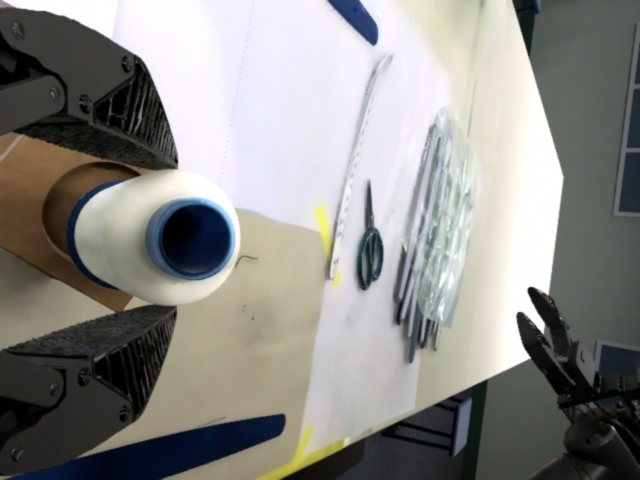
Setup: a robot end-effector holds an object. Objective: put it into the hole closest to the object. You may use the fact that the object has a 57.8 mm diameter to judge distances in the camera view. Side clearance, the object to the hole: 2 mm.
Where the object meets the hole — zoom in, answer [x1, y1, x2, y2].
[0, 70, 370, 440]
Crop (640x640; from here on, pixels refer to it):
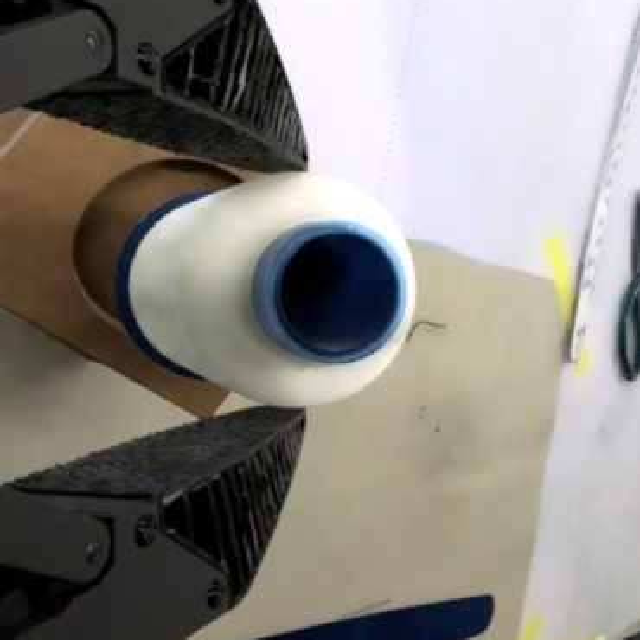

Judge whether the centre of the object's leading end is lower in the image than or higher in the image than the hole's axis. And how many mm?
lower, 5.7 mm

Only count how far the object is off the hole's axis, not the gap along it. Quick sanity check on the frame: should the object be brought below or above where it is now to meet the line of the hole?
Above

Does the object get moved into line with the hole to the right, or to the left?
left

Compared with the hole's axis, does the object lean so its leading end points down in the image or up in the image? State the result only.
down

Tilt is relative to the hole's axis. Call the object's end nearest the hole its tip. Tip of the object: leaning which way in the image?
Left

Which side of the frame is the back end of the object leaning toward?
Right

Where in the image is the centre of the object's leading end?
[219, 285]

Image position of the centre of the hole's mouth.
[182, 254]

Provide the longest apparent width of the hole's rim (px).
206 px

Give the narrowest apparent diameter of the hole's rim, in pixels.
187 px

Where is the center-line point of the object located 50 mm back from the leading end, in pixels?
[260, 287]

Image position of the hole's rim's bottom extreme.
[193, 344]

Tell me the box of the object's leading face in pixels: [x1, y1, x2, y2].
[114, 191, 313, 380]

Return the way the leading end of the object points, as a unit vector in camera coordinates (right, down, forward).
[-0.54, -0.01, 0.84]

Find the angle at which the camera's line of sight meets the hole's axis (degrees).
14°

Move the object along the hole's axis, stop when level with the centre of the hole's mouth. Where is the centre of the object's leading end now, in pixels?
[206, 268]

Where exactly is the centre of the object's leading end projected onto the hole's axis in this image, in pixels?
[193, 270]
